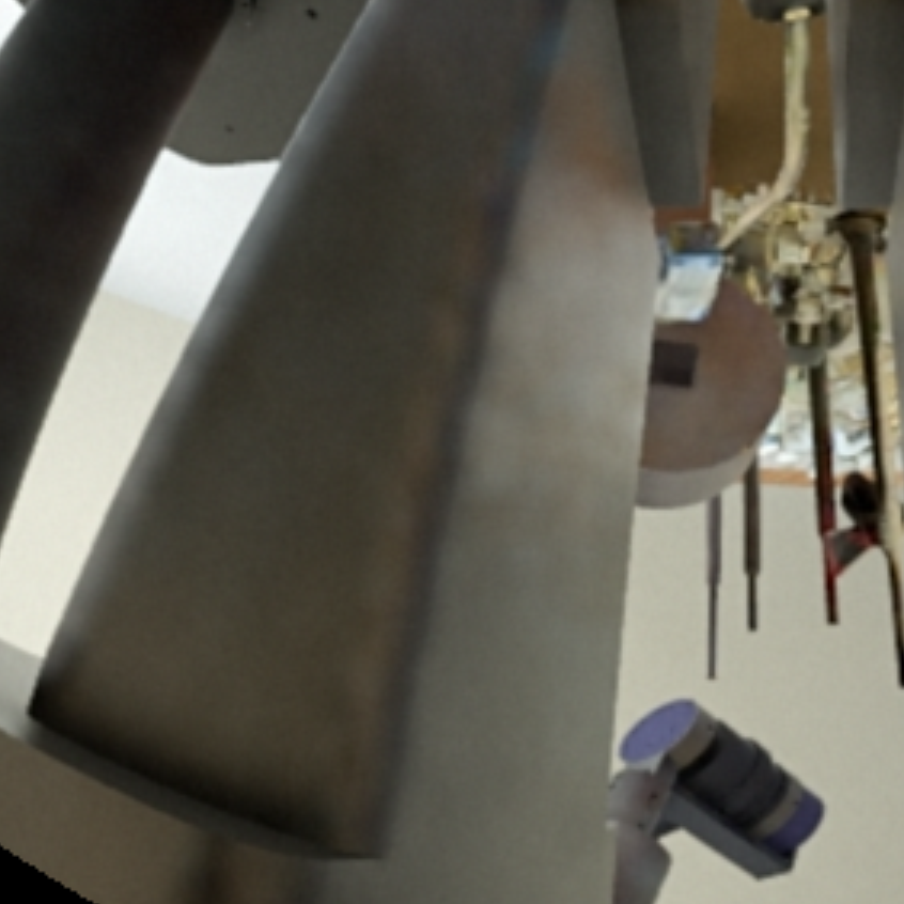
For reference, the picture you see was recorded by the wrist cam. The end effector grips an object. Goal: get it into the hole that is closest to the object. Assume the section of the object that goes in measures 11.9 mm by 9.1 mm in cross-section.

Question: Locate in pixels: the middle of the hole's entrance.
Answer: (666, 363)
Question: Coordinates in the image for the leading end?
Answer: (675, 302)
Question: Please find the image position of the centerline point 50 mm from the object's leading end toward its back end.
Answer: (703, 178)
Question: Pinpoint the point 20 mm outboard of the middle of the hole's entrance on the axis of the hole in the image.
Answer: (672, 330)
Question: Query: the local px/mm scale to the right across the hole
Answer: 4.6
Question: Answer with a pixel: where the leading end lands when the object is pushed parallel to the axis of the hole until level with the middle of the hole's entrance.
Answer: (667, 349)
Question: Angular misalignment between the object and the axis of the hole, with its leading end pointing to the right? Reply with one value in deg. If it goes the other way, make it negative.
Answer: -0.9
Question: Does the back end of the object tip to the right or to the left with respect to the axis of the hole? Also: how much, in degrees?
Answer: Right, 0.9°
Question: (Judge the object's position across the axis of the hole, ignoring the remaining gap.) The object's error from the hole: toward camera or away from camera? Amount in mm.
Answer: Away from camera, 3.4 mm.
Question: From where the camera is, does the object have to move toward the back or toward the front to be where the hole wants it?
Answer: front
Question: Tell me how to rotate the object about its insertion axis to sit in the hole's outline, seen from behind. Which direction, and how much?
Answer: Clockwise, 15.6 degrees
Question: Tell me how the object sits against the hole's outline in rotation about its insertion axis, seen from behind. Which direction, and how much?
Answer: Counterclockwise, 15.6 degrees
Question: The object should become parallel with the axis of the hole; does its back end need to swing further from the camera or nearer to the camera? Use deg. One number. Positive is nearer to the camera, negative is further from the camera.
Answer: -0.1
